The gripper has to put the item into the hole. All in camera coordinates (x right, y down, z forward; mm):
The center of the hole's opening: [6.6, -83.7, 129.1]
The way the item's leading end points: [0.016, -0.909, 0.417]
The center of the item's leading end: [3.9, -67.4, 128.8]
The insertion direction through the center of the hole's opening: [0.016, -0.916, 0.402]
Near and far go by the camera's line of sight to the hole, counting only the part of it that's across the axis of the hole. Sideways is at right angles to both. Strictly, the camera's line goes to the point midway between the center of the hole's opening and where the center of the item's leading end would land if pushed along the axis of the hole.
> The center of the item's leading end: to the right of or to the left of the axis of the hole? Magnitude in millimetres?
Left, 3 mm
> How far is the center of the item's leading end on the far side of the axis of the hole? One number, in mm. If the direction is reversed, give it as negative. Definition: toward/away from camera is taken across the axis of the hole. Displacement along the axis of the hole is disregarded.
6
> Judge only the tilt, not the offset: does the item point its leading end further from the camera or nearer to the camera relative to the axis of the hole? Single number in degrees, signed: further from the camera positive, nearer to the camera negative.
1
